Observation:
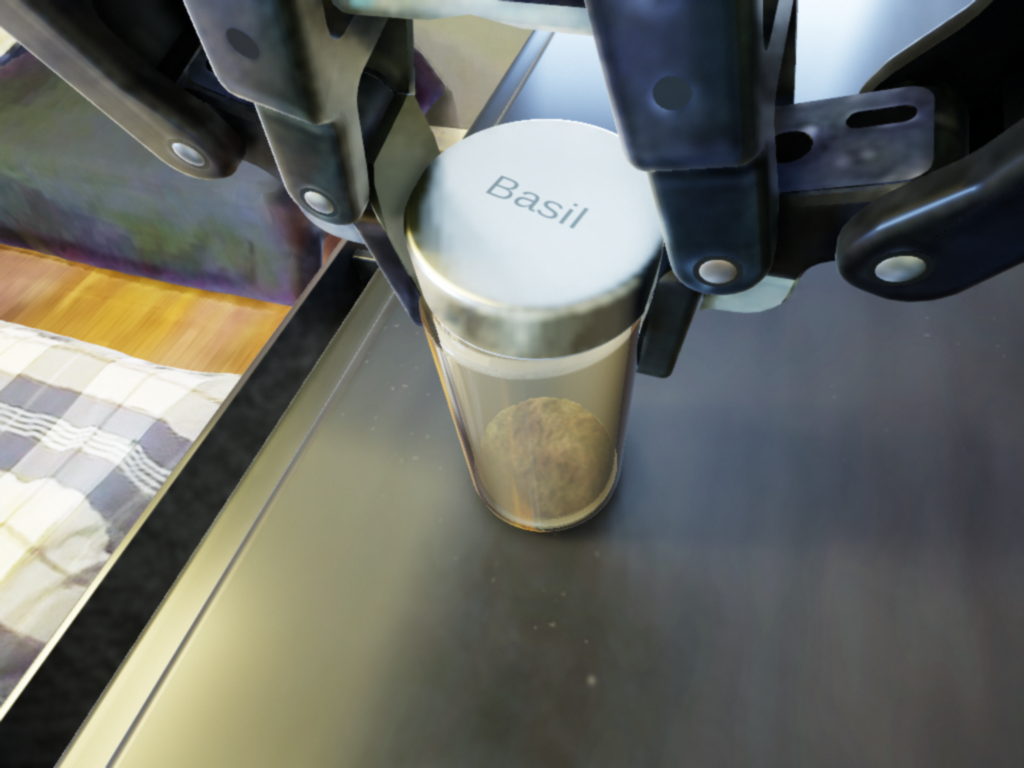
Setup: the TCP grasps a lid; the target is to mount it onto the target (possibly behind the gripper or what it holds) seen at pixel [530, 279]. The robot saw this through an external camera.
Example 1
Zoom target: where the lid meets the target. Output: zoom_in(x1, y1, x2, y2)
zoom_in(360, 10, 840, 490)
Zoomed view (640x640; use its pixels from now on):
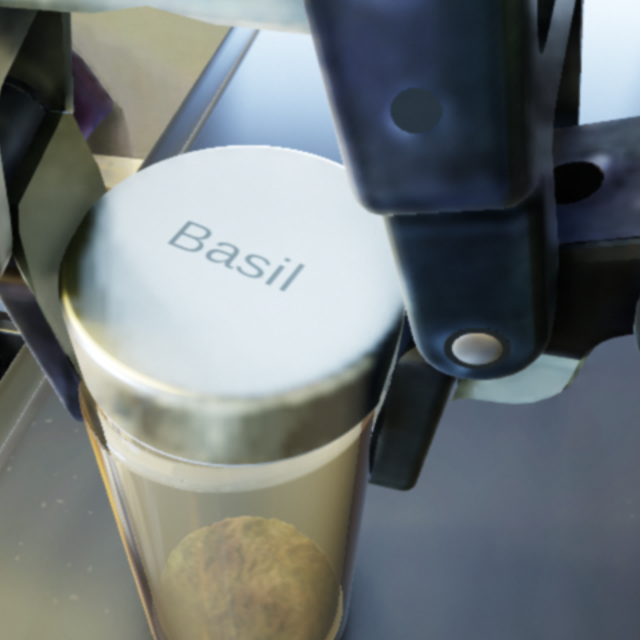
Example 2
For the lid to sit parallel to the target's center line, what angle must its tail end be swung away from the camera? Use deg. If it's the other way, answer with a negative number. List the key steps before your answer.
Leading end at (238, 333)
10 mm back along its center line: (236, 278)
If it were straight, that would be at (234, 273)
The difference has a component of 5.2 px nearer to the camera
At about 5.04 px/mm, that's 5.2 / 5.04 = 1.0 mm
Its tail end leans asin(1.0 / 10) = 6° that way, so its leading end points further from the camera
Final answer: 6
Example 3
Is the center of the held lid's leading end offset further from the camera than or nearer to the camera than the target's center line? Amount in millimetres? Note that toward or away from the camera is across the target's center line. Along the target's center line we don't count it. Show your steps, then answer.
Leading end at (238, 333), target at (227, 358)
Gap along the axis ≈ 4.3 mm
Pushed straight on, it lands at (239, 356)
Its miss has a component of 1.4 px further from the camera
Scale that way ≈ 4.93 px/mm
Offset = 1.4 / 4.93 = 0.3 mm
Final answer: 0.3 mm further
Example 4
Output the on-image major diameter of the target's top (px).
301
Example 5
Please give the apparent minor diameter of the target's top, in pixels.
211
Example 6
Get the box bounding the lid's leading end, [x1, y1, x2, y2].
[79, 223, 402, 468]
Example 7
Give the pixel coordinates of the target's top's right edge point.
(380, 346)
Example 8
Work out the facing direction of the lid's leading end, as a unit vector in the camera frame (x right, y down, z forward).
[0.07, 0.50, 0.87]
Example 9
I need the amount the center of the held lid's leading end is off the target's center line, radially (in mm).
1.8
